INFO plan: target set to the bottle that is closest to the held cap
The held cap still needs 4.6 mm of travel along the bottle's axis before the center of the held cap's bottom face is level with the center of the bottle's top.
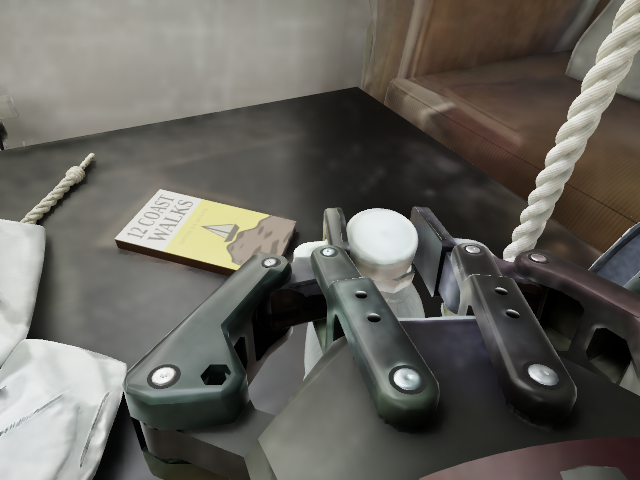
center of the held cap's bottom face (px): (377, 251)
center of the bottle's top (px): (388, 259)
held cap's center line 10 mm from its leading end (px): (381, 236)
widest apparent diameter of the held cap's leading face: 71 px
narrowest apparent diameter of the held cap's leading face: 55 px
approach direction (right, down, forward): [-0.09, 0.71, 0.70]
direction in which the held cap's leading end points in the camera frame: [-0.01, 0.62, 0.79]
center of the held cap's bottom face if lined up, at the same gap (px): (390, 251)
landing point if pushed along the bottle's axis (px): (375, 258)
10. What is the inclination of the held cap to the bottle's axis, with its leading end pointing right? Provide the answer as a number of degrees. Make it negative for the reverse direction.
2
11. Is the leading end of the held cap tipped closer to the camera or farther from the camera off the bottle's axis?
farther
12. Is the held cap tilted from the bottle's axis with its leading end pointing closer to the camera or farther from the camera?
farther
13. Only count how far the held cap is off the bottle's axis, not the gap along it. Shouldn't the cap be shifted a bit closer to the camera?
No
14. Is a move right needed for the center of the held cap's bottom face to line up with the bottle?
yes
